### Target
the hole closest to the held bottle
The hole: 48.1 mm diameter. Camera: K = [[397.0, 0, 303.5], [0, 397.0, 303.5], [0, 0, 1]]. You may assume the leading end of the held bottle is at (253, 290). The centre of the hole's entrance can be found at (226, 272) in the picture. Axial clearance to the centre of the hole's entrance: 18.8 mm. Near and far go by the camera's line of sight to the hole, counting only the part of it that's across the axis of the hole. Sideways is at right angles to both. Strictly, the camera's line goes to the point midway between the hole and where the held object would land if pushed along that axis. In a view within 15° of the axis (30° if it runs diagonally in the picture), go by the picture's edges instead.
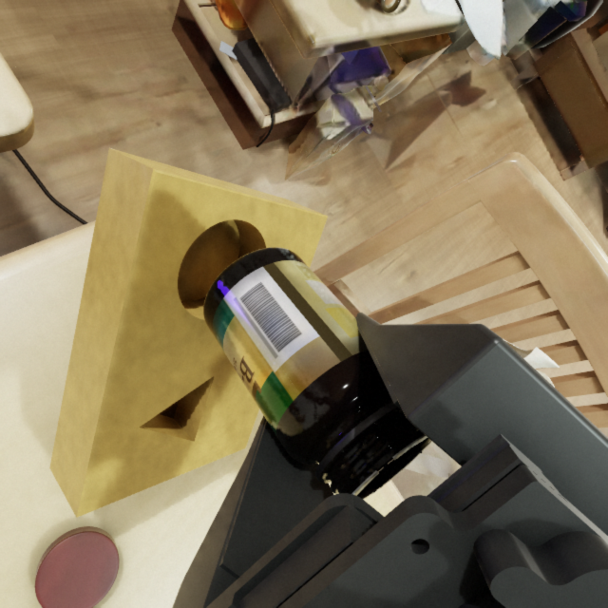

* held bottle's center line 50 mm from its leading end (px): (321, 379)
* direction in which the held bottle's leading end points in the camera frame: [-0.55, -0.65, 0.52]
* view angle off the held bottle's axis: 53°
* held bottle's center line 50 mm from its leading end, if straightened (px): (344, 348)
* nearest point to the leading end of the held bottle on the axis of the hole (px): (253, 289)
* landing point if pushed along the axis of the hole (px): (226, 272)
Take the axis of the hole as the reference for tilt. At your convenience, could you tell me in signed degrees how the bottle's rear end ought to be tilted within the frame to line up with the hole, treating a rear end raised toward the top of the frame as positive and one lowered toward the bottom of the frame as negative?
+16°
